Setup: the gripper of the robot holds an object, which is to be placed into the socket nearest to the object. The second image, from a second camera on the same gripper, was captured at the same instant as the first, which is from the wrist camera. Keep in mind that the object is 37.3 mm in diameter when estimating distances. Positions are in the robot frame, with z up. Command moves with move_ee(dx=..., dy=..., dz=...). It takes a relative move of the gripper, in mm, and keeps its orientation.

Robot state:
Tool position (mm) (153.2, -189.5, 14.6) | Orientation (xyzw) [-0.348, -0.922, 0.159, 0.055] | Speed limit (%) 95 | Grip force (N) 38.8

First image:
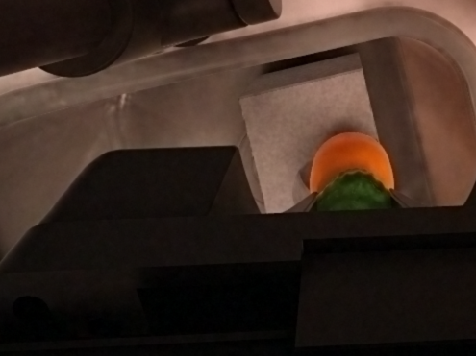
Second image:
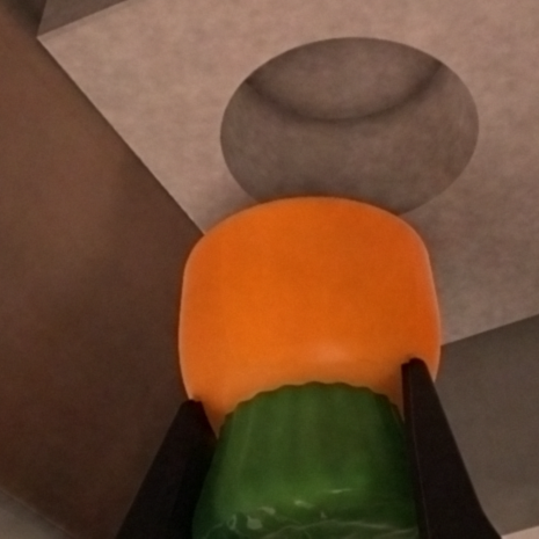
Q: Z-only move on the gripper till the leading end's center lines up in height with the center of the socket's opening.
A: move_ee(dx=0.0, dy=0.0, dz=-10.1)
